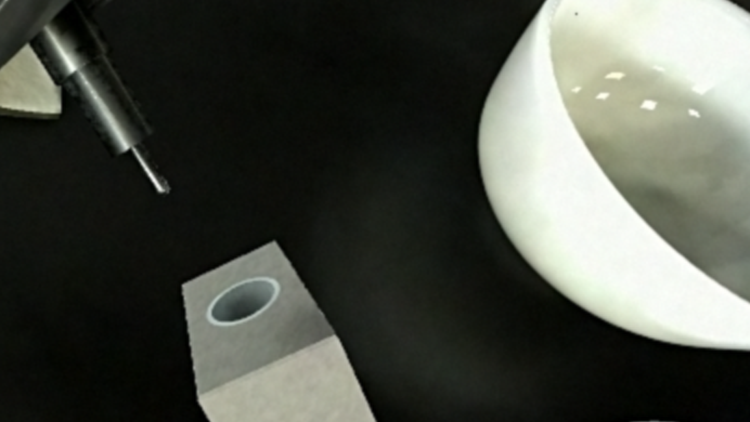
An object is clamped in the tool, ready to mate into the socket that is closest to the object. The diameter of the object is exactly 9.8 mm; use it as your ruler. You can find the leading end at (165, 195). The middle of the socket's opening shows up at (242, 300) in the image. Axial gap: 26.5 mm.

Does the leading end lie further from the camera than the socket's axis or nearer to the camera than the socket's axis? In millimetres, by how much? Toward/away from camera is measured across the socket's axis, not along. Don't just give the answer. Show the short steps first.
Leading end at (165, 195), socket at (242, 300)
Gap along the axis ≈ 26.5 mm
Pushed straight in, it lands at (235, 329)
Its miss has a component of 22.6 px nearer to the camera
Scale that way ≈ 2.77 px/mm
Offset = 22.6 / 2.77 = 8.2 mm
So: Nearer, 8.2 mm

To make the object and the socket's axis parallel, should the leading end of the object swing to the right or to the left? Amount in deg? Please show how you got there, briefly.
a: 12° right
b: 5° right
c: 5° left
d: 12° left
Leading end at (165, 195)
20 mm back along its center line: (93, 80)
If it were straight, that would be at (103, 74)
The difference has a component of 11.8 px to the left
At about 6.92 px/mm, that's 11.8 / 6.92 = 1.7 mm
Its rear end leans asin(1.7 / 20) = 5° that way, so its leading end points to the right
So: c

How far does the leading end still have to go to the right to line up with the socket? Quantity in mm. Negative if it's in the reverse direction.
3.5

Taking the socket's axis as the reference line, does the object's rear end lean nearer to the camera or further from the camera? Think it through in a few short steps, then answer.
If it were straight, the object would be seen about 76° from end-on
It's seen about 80° from end-on
Its rear end leans 80 - 76 = 4° further from the camera, so its leading end points nearer to the camera
So: Further
